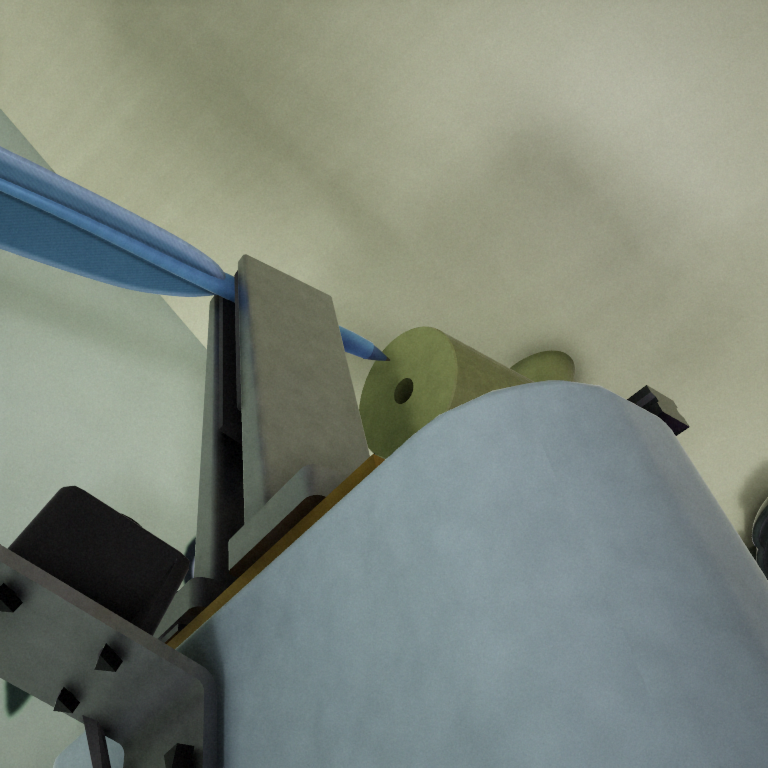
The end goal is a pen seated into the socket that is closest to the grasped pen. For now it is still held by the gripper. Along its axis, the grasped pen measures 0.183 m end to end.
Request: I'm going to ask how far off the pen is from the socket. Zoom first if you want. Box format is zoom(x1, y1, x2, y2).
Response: zoom(360, 300, 470, 410)
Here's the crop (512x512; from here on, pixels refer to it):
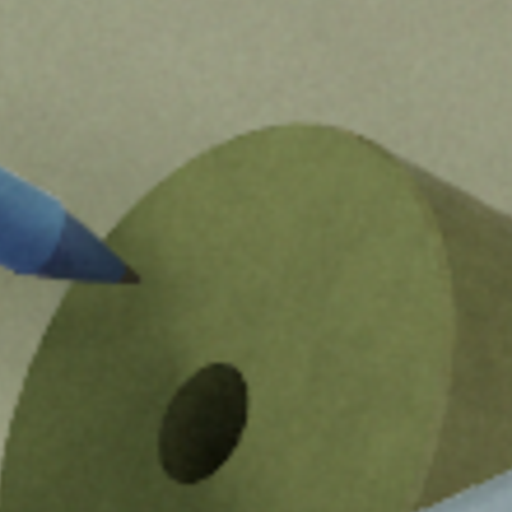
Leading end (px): (139, 281)
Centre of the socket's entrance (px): (203, 423)
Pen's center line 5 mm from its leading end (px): (83, 256)
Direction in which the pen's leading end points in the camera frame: [0.79, 0.32, 0.53]
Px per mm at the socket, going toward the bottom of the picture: 14.2
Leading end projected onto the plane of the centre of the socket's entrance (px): (209, 314)
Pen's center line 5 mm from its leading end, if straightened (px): (86, 256)

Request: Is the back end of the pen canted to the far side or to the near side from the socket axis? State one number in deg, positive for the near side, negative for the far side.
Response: -4.5

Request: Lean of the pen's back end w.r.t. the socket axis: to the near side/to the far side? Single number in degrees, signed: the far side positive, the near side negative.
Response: 4.5

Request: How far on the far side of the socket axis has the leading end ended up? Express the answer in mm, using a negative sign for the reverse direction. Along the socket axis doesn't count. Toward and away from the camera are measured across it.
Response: 4.6

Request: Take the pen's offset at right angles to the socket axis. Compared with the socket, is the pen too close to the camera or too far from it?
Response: Too far
